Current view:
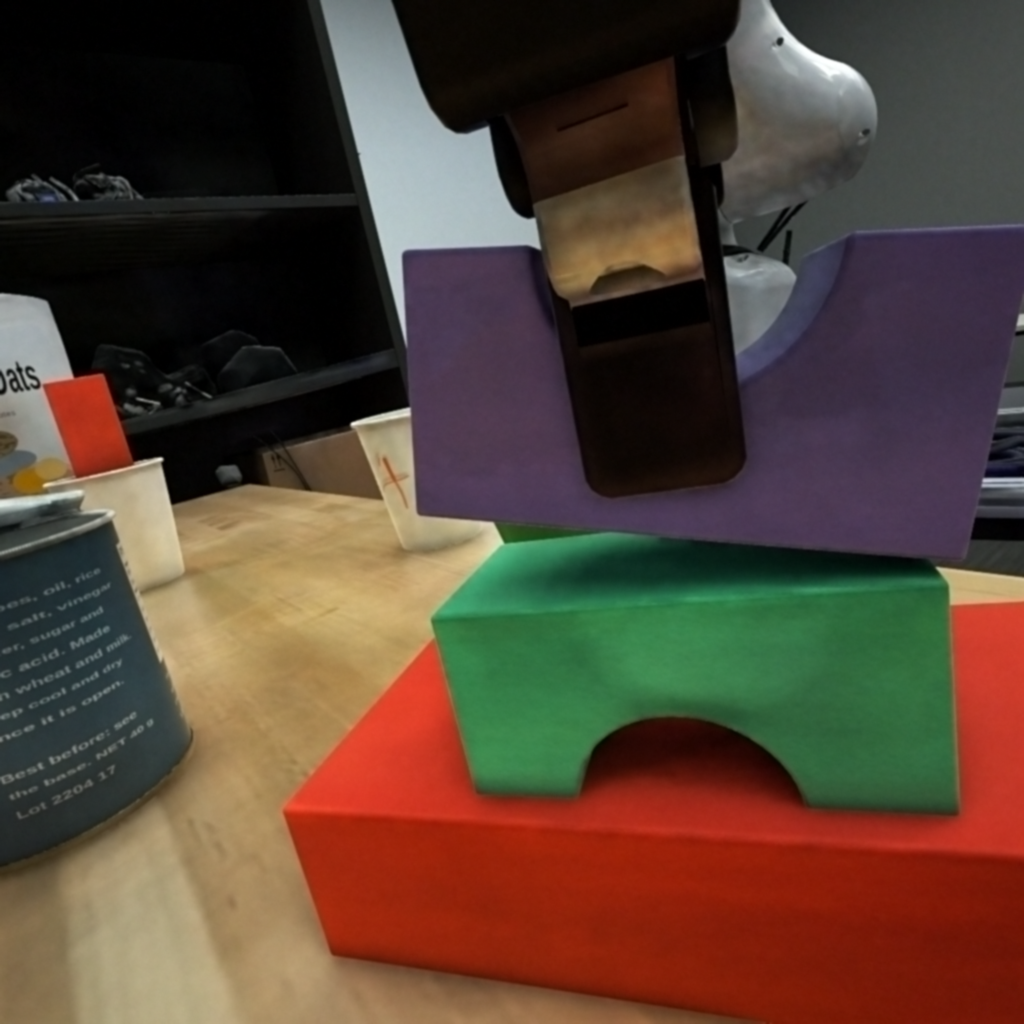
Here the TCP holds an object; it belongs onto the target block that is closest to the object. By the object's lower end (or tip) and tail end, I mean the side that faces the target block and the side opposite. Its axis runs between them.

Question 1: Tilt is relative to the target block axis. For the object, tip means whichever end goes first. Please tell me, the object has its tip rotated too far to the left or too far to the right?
Too far to the left.

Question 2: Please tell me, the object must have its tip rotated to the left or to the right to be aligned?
To the right.

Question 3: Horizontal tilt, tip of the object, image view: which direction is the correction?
Right

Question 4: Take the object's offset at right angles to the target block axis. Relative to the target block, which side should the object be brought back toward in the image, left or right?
Left

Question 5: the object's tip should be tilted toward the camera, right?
yes

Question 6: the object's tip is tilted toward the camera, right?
no

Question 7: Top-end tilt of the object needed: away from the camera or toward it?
The top end needs tilting 2.1° away from the camera.
